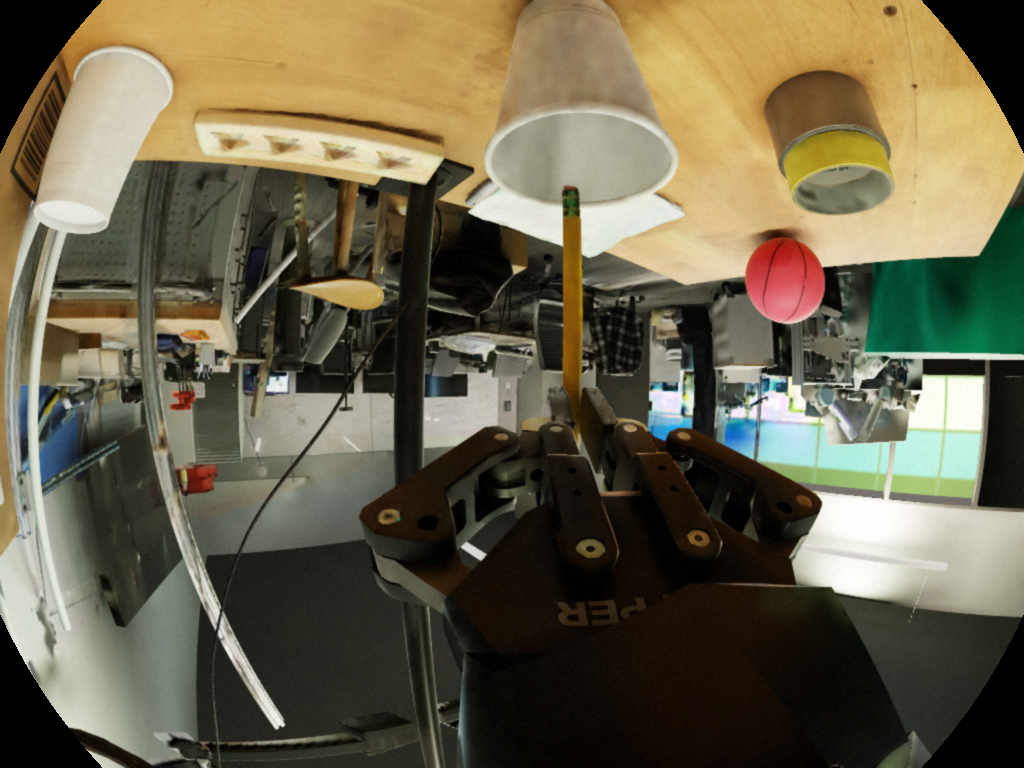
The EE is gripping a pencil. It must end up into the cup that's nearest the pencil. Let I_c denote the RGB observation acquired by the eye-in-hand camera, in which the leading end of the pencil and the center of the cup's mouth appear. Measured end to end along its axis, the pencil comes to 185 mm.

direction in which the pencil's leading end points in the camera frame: [0.02, -1.00, 0.01]
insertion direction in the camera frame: [0.02, -1.00, -0.01]
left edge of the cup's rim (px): (491, 173)
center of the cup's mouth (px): (581, 168)
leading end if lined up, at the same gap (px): (581, 168)
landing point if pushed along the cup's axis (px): (570, 186)
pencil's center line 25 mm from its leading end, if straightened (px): (571, 230)
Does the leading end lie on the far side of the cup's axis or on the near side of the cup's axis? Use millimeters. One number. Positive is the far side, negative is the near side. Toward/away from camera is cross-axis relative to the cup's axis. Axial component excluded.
17.0
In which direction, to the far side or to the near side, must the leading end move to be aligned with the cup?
near side
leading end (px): (570, 186)
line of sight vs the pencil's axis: 60°
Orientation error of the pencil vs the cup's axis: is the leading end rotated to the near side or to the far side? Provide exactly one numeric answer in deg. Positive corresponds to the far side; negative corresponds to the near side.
1
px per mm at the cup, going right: 2.2
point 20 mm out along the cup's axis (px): (583, 206)
